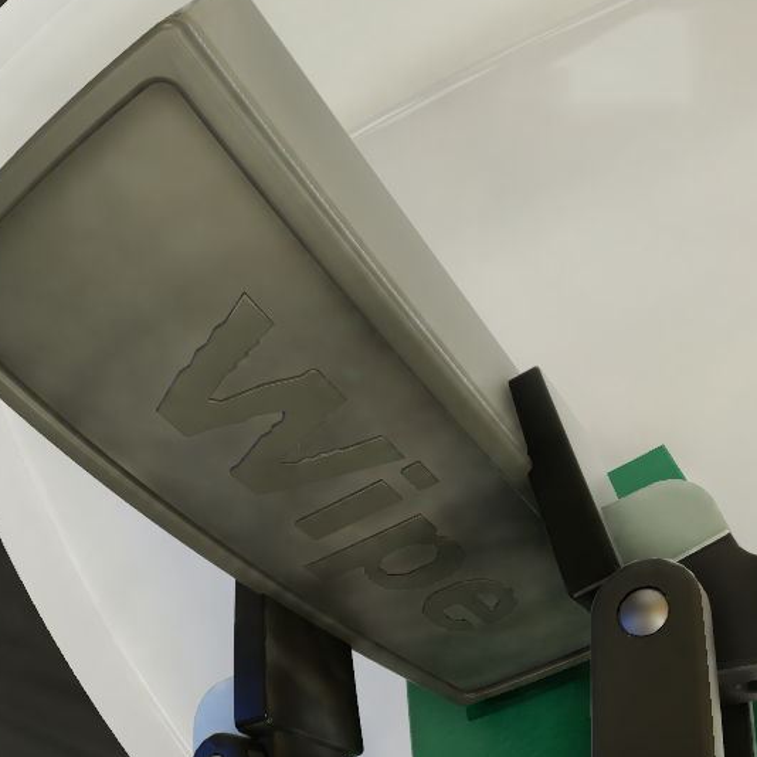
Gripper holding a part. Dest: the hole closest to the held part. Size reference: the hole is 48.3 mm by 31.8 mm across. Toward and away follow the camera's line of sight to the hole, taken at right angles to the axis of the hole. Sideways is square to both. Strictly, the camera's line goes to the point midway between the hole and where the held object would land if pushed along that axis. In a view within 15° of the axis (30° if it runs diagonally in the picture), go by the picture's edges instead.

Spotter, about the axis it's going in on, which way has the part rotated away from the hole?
Clockwise

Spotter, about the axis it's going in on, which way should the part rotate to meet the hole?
Counterclockwise

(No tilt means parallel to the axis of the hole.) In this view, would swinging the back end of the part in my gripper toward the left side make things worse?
Yes

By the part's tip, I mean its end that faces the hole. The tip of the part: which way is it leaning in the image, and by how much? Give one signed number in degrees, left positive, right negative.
-8°

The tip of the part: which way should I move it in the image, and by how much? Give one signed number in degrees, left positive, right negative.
8°

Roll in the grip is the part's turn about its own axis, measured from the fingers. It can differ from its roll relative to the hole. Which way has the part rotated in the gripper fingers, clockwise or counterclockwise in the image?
Clockwise

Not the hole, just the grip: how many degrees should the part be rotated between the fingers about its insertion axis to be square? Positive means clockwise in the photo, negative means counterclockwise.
-2°

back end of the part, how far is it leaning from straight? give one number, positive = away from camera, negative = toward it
-10°
